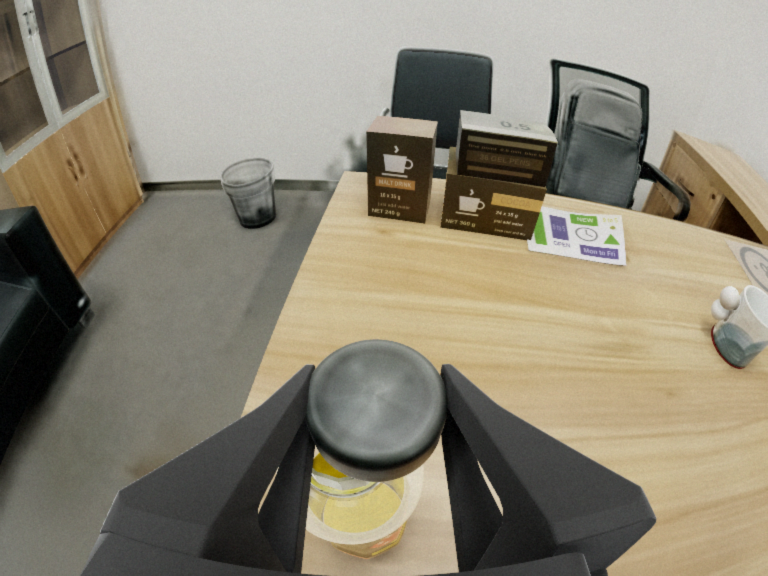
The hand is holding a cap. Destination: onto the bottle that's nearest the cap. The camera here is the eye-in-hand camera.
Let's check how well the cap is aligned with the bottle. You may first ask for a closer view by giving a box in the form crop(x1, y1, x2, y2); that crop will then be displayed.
crop(240, 310, 500, 570)
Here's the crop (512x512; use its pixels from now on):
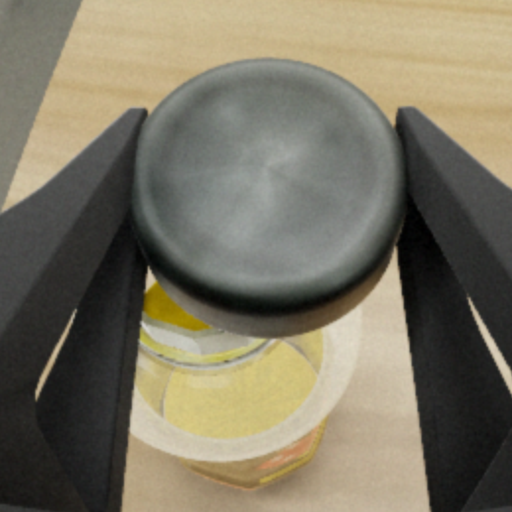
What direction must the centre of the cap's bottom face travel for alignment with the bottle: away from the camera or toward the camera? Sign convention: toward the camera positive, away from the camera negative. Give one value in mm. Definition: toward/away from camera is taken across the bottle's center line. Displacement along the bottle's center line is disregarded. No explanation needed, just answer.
-3.6
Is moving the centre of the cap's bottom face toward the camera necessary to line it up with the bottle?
no
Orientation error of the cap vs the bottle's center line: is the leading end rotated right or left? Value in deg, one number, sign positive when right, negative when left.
0
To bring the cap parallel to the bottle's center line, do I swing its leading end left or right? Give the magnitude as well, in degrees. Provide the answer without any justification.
0°
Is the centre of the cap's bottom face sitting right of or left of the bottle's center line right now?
right
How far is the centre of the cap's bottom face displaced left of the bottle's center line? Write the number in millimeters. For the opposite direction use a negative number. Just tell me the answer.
-12.4
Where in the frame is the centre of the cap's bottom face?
x=268, y=215
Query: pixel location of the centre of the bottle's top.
x=200, y=246
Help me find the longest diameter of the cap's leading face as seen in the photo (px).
258 px
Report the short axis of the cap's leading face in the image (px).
233 px
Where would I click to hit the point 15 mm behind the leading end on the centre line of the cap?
x=266, y=175
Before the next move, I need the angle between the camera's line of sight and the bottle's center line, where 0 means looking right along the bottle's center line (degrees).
22°
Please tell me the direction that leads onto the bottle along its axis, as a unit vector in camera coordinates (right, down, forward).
[-0.01, 0.69, 0.73]
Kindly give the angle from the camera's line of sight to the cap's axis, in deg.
23°
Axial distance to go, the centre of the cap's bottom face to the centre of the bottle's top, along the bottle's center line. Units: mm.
19.1 mm
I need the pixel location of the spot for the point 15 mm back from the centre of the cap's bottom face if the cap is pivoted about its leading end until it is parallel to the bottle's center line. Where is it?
x=267, y=174
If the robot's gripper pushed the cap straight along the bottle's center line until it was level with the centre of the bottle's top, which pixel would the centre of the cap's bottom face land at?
x=269, y=255
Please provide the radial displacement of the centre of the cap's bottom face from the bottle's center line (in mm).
12.9 mm
